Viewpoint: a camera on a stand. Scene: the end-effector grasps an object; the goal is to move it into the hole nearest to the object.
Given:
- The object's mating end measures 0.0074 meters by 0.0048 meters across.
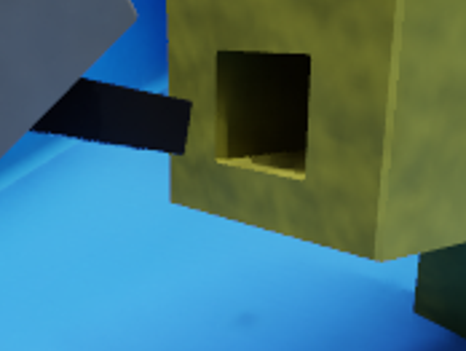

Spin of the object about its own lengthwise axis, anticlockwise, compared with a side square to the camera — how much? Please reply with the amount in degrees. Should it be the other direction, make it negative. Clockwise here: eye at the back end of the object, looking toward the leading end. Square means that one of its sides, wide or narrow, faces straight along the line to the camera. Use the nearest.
3
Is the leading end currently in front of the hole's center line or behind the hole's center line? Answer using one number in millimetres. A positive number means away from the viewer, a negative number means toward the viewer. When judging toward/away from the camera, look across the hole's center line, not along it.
6.7
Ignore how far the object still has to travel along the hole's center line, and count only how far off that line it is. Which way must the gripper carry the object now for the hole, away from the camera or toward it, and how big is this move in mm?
Toward the camera, 6.7 mm.
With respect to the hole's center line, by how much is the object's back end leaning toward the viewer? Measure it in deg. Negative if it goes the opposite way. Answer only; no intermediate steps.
2
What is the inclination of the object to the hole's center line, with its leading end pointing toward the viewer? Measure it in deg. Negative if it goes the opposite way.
-2
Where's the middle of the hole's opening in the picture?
[258, 113]
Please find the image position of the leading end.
[164, 126]
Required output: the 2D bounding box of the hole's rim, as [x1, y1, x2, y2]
[215, 50, 311, 180]
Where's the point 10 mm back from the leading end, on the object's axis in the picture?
[72, 109]
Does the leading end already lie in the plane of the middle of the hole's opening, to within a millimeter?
no
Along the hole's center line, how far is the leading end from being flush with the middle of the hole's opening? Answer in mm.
5.8 mm
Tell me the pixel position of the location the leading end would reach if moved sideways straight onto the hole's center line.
[207, 118]
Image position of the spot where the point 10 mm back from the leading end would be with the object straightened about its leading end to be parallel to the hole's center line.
[70, 136]
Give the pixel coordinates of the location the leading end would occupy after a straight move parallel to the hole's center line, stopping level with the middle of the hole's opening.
[214, 120]
